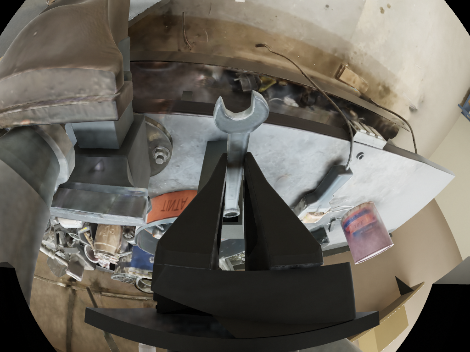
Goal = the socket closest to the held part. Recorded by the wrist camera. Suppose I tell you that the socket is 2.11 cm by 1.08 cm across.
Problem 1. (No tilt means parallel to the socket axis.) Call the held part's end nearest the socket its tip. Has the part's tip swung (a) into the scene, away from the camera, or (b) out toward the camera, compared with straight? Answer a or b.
a
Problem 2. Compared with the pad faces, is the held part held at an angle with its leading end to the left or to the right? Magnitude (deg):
0 degrees
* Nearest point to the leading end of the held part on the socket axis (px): [228, 216]
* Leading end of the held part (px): [230, 213]
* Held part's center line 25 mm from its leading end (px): [231, 206]
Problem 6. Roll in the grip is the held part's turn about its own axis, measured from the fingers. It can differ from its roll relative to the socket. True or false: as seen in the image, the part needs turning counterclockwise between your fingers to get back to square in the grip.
False
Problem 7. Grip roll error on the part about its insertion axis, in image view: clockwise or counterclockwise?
counterclockwise
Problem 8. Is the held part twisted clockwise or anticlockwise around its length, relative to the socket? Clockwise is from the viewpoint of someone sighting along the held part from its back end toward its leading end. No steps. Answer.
Anticlockwise
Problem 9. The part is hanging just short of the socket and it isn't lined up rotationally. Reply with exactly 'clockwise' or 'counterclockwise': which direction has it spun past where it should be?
counterclockwise
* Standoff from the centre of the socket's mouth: 4 mm
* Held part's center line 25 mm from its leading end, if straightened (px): [227, 202]
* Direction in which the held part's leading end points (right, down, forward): [-0.06, 0.50, 0.86]
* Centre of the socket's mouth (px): [228, 217]
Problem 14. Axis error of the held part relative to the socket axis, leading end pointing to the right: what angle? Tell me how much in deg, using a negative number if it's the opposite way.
-6
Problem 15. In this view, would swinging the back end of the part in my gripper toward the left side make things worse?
No
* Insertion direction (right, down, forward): [0.08, 0.64, 0.76]
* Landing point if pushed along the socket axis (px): [230, 215]
